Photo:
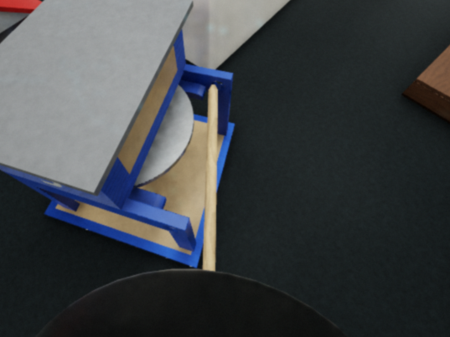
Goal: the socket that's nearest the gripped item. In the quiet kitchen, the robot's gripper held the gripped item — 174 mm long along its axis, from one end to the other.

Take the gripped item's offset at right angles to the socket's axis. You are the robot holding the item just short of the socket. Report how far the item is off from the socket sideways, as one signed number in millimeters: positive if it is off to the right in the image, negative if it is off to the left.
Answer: -4.3 mm
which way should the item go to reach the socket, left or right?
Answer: right
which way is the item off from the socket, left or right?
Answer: left
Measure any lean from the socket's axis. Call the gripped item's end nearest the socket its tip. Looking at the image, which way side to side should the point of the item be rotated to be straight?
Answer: Right
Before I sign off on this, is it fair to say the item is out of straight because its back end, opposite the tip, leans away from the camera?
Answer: Yes
